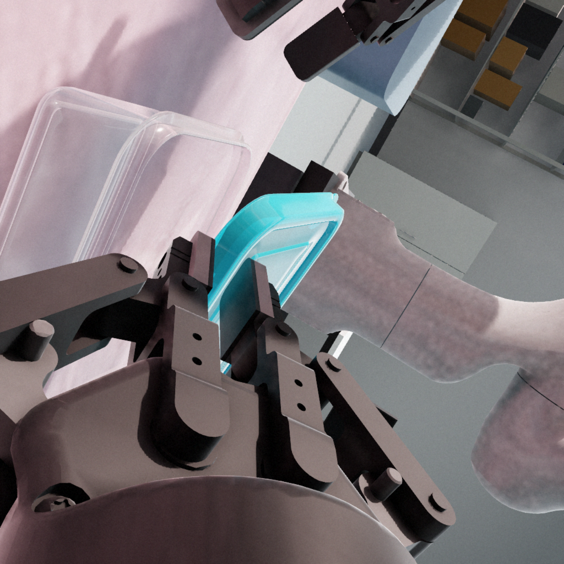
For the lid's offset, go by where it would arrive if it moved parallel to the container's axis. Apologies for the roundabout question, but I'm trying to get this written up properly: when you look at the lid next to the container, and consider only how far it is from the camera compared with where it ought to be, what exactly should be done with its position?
Move it closer to the camera
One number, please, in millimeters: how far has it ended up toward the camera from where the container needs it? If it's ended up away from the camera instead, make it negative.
-23.0 mm
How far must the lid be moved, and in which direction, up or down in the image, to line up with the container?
0.9 mm up
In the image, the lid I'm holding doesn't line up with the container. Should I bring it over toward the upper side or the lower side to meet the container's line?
upper
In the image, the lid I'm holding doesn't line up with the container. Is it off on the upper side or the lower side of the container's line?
lower
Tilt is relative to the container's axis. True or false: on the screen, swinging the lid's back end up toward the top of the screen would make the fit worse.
False
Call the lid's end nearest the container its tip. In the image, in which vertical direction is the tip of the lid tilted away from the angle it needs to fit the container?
Up
